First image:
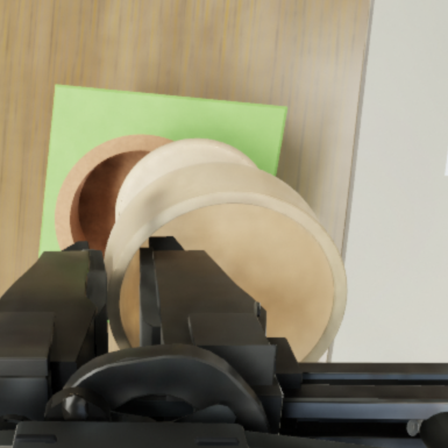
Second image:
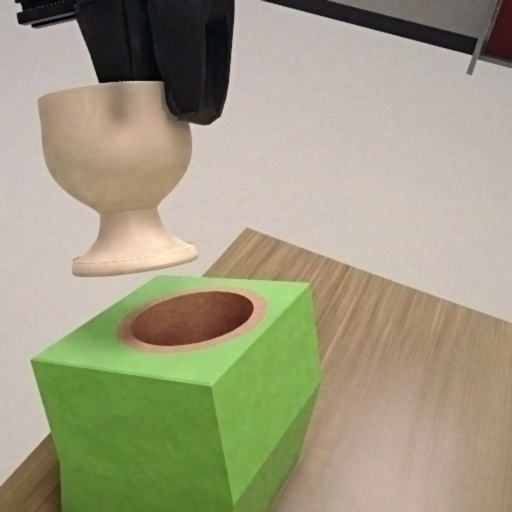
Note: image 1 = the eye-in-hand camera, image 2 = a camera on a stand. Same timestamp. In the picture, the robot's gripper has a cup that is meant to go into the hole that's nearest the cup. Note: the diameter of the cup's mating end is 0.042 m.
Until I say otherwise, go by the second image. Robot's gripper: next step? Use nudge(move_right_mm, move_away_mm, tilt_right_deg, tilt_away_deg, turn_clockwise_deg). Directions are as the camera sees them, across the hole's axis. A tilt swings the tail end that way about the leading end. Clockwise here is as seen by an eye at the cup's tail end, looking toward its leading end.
nudge(15.0, -3.6, -4, -11, 0)
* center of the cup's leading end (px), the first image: (191, 213)
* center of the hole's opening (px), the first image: (138, 220)
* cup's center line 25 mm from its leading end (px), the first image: (203, 246)
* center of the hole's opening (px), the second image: (192, 316)
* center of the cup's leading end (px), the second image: (136, 265)
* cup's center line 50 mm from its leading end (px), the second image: (115, 114)
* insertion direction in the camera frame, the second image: [0.14, 0.94, 0.32]
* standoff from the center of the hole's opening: 21.0 mm
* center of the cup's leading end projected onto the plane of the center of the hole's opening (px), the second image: (148, 321)
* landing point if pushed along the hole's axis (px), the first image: (186, 204)
